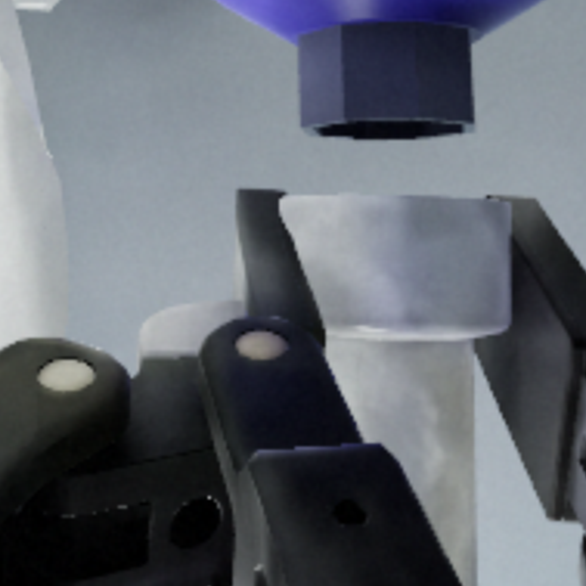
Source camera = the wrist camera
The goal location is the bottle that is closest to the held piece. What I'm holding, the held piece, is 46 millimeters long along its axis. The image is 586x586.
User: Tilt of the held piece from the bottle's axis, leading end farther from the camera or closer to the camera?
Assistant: closer
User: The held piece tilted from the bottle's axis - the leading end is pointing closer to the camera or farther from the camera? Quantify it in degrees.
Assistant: 2° closer
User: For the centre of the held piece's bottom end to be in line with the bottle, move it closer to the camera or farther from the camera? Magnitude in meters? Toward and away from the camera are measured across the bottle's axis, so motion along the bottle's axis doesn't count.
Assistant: Can't tell exactly from this view: somewhere between 0.0060 m closer and 0.0070 m farther. A closer look or another angle would help.
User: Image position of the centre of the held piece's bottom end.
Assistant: (393, 200)
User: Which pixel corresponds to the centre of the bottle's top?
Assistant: (389, 130)
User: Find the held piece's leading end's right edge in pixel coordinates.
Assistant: (510, 202)
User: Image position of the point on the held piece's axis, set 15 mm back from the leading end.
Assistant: (395, 325)
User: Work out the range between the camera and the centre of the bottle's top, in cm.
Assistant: 16.7 cm
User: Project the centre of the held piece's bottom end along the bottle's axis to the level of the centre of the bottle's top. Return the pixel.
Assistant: (390, 129)
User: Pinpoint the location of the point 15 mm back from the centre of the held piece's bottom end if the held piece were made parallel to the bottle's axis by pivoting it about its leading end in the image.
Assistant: (398, 325)
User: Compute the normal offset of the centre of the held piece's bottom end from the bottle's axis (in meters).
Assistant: 0.0003
